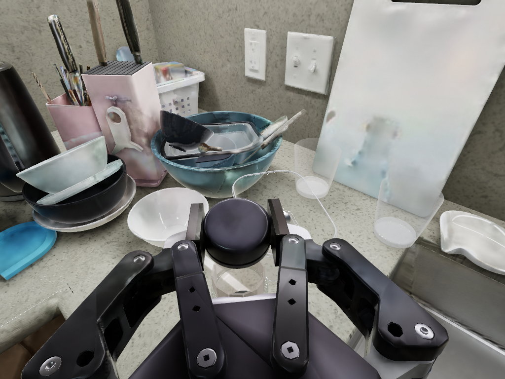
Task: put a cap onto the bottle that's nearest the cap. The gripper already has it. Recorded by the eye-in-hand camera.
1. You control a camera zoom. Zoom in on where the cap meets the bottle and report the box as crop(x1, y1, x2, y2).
crop(170, 190, 320, 340)
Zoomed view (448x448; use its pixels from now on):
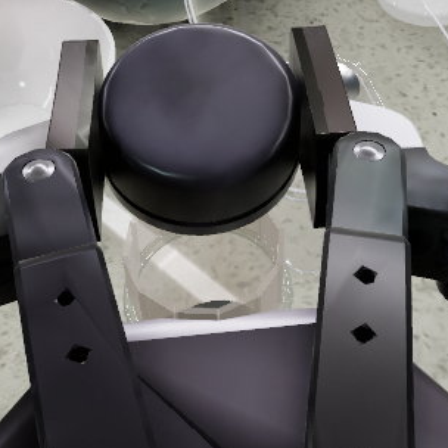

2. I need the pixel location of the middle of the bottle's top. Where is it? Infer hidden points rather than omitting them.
(204, 242)

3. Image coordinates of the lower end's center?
(201, 144)

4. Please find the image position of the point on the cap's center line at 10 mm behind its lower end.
(200, 117)

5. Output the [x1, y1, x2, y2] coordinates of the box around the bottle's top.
[123, 180, 285, 314]

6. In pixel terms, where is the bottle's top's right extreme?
(285, 236)

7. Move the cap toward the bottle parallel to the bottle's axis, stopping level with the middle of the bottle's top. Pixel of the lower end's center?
(205, 219)

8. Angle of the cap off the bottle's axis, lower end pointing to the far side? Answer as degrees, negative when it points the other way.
11

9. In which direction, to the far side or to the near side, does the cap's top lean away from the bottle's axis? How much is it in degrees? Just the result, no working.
11° to the near side

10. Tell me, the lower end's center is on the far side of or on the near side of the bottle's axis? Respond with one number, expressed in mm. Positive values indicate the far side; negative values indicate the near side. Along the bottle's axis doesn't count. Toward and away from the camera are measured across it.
6.2

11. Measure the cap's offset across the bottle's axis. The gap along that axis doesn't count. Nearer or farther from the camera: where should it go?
nearer
